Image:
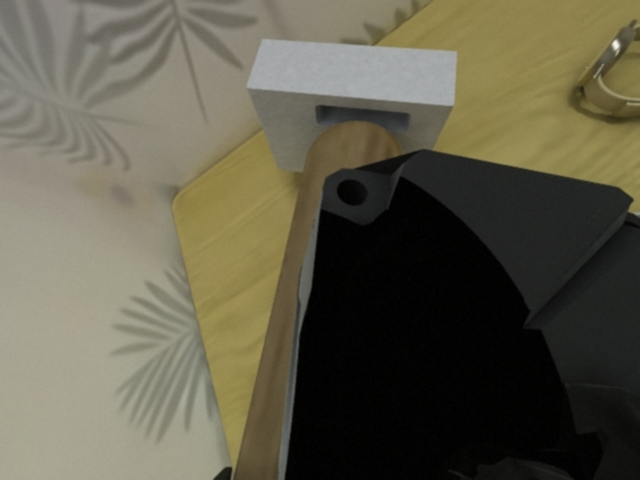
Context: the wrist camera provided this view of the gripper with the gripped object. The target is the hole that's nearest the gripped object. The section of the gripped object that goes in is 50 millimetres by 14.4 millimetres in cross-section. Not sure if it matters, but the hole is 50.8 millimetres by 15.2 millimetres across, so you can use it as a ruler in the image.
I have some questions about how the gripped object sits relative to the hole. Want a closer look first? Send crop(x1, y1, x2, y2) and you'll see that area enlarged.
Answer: crop(280, 50, 440, 210)
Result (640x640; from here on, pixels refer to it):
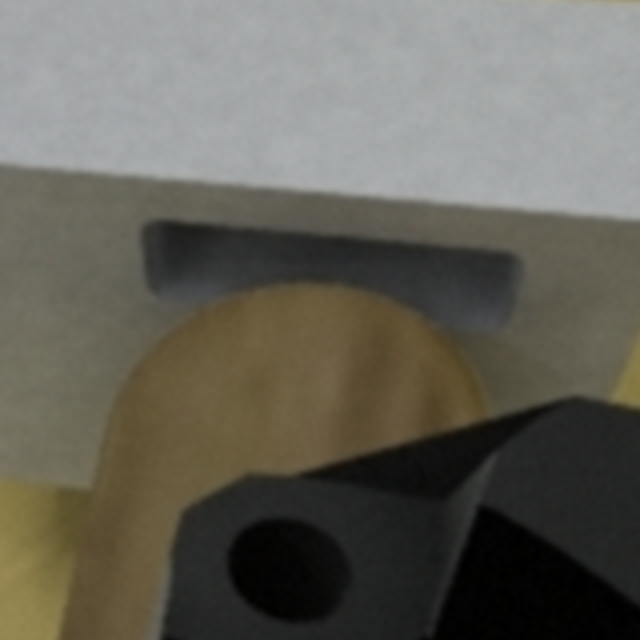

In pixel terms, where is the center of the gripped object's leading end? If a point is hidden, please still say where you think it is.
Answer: [321, 310]

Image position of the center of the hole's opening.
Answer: [326, 277]

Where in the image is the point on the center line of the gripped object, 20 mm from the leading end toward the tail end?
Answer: [300, 433]

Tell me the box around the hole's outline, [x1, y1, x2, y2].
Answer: [138, 217, 531, 334]

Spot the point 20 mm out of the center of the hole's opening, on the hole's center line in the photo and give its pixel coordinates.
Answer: [305, 401]

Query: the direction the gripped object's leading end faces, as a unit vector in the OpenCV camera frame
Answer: [0.18, -0.94, 0.30]

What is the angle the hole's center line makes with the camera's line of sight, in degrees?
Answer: 49°

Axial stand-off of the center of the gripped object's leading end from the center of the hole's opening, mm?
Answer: 2.3 mm

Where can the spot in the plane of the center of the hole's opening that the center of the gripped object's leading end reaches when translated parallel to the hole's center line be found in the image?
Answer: [323, 297]

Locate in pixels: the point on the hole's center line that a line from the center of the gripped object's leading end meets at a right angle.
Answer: [324, 291]

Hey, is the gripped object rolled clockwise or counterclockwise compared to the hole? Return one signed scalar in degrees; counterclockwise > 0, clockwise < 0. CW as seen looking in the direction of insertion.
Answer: +2

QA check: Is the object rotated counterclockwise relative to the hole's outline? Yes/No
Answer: Yes

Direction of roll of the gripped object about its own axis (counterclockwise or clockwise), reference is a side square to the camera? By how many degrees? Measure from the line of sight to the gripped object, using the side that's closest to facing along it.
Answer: Counterclockwise, 6°

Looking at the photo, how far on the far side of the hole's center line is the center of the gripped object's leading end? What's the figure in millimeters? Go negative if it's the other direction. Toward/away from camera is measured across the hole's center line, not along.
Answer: +3.9

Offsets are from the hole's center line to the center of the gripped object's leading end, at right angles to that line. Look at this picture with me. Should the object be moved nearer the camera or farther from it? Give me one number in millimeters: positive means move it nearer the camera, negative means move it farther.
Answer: +3.9 mm

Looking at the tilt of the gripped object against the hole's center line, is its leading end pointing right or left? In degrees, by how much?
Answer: 0°

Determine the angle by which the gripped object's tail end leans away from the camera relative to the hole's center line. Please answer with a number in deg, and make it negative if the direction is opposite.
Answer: 0

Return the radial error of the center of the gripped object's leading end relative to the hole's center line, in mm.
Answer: 3.9 mm
